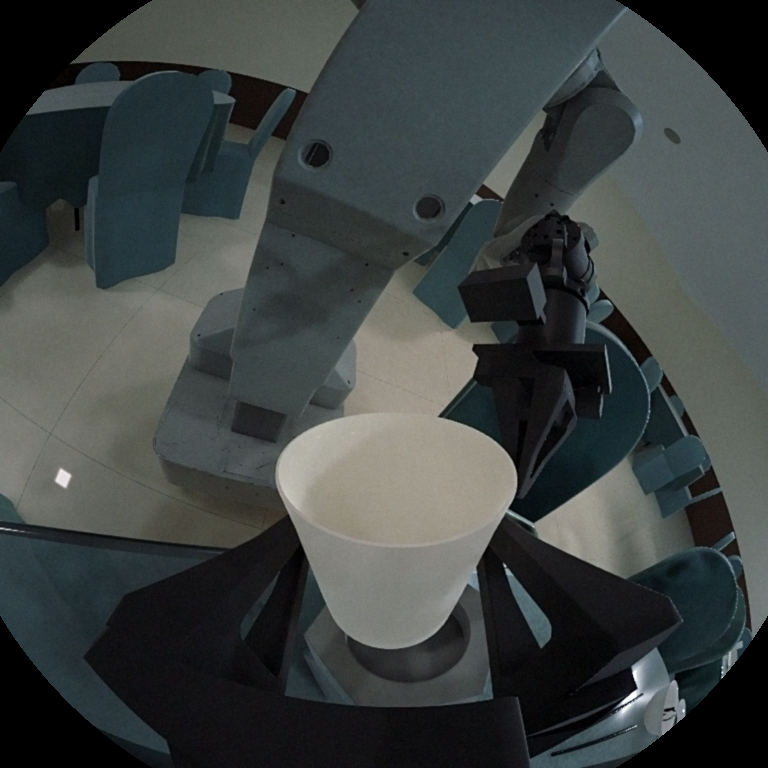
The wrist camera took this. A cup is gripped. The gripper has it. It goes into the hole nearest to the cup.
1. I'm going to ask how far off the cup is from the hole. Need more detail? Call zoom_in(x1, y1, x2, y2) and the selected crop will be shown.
zoom_in(210, 428, 550, 768)
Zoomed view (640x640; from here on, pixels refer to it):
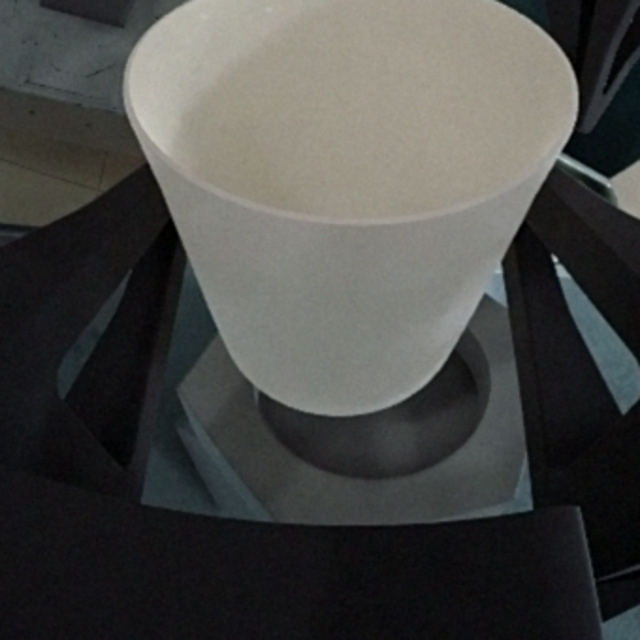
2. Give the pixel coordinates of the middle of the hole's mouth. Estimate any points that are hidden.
[373, 376]
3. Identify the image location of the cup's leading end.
[338, 323]
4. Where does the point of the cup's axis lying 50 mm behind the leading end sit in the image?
[347, 165]
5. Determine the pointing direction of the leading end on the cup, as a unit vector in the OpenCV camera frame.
[-0.02, 0.95, 0.30]
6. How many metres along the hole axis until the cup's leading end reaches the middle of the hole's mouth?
0.0241 m
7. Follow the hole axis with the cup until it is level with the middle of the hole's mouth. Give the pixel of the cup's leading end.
[336, 370]
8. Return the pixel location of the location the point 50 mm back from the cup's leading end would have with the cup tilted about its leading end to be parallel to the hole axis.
[345, 166]
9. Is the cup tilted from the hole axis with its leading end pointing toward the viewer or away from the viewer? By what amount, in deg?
0 degrees
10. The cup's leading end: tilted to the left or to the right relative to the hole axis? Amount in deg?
0 degrees
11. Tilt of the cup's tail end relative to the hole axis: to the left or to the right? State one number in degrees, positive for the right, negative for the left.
0
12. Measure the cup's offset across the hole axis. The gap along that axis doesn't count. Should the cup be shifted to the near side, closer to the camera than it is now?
Yes
